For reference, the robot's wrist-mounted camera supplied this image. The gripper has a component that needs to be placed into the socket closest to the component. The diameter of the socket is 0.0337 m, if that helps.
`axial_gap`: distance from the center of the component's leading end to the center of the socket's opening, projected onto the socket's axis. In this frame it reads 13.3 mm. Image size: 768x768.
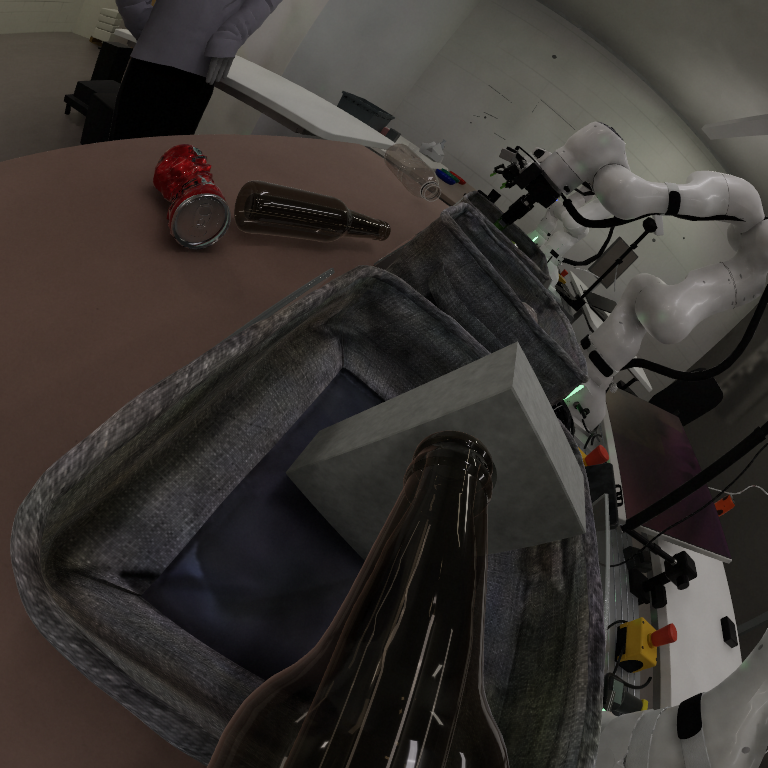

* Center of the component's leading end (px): (453, 459)
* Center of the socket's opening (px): (453, 472)
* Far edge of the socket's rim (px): (443, 500)
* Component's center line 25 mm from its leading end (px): (440, 517)
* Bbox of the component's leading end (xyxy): [415, 428, 492, 487]
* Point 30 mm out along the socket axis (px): (432, 532)
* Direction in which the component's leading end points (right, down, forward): [0.28, -0.49, 0.82]
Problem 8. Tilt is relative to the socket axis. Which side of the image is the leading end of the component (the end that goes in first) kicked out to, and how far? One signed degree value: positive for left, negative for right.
4°
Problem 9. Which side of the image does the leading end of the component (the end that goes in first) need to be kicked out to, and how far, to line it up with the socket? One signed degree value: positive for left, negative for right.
-4°
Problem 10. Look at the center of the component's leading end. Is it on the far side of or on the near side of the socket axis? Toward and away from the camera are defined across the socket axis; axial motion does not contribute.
Near side
